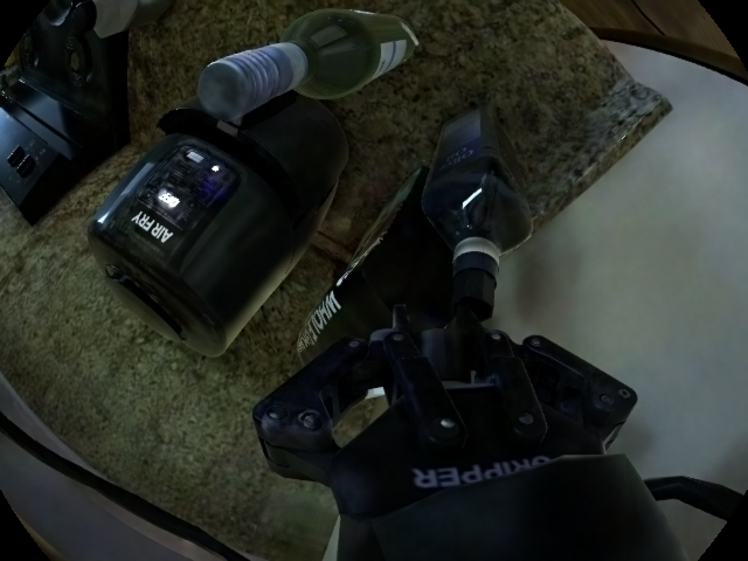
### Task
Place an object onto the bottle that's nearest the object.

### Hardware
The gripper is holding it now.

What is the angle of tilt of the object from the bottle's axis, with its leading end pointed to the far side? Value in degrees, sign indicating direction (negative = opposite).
-6.6
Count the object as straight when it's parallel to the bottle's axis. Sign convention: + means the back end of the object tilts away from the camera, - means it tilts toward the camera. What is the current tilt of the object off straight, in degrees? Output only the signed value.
+6.6
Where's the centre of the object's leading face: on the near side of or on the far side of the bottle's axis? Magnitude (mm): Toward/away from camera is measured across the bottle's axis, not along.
Near side, 5 mm
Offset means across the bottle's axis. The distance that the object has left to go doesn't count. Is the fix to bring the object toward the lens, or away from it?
Away from the lens, 5 mm.
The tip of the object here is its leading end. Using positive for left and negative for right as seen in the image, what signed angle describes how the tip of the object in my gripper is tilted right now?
12.8°
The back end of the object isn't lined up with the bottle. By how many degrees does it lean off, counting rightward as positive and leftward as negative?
+12.8°
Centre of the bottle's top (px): (472, 310)
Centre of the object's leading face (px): (437, 341)
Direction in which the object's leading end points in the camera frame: [0.04, -0.81, 0.59]
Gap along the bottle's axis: 27 mm
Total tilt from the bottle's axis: 14.4 degrees
